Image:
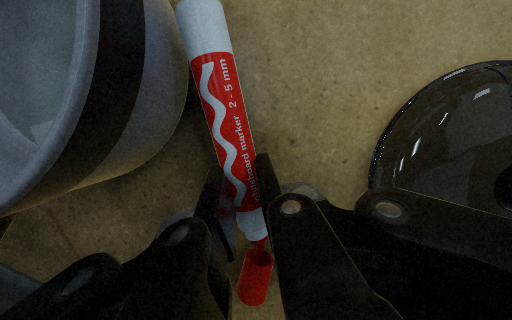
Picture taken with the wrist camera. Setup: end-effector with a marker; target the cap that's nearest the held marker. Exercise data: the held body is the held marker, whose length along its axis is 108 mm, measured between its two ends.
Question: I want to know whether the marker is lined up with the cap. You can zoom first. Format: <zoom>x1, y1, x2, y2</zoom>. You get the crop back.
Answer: <zoom>200, 180, 340, 320</zoom>
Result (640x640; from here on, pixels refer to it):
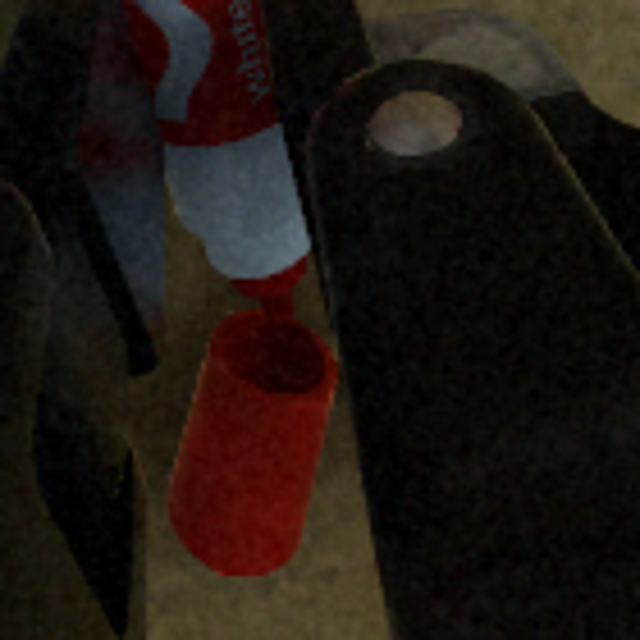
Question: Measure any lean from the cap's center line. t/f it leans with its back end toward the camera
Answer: true
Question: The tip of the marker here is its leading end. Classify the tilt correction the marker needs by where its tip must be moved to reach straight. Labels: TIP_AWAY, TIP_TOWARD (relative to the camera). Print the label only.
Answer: TIP_TOWARD
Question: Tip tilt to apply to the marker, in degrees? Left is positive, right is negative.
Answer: +24.0°
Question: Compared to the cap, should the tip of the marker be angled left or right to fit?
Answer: Left.
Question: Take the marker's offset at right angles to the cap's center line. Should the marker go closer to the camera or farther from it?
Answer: Farther
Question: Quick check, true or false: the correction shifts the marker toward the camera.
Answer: False
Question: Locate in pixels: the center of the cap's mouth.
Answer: (274, 352)
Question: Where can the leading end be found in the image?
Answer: (280, 313)
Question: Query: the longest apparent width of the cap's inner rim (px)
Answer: 109 px
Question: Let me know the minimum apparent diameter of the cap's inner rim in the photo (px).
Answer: 71 px
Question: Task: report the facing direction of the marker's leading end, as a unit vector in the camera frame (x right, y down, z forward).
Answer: [0.22, 0.95, 0.23]
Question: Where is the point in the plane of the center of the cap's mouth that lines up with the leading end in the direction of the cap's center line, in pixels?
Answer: (260, 391)
